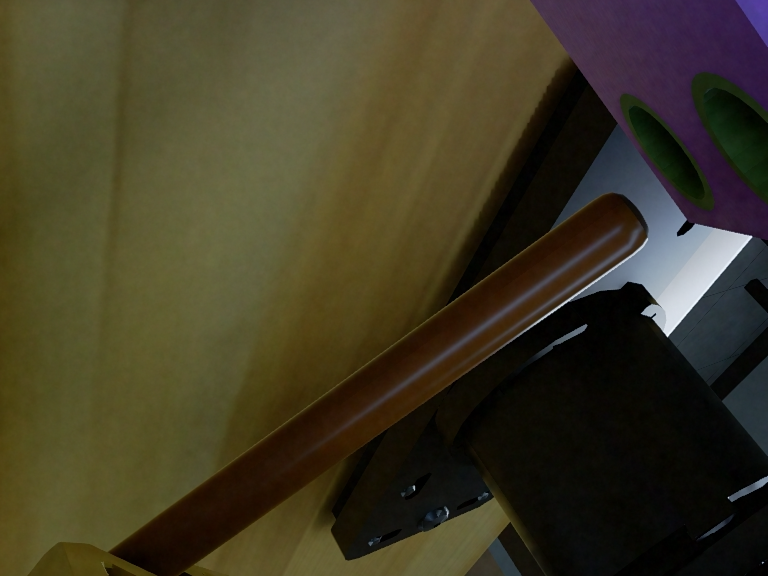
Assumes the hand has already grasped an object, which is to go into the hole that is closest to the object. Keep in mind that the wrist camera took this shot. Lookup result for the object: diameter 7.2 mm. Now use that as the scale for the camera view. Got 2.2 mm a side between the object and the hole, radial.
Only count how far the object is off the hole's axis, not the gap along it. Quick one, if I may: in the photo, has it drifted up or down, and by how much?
Down, 3 mm

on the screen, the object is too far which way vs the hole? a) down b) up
a

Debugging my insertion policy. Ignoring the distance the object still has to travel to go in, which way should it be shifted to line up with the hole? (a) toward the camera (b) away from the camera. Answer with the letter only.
a

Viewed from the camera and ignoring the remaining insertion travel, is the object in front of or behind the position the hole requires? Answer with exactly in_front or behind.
behind

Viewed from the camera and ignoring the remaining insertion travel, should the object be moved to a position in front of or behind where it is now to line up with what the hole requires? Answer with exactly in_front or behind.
in_front
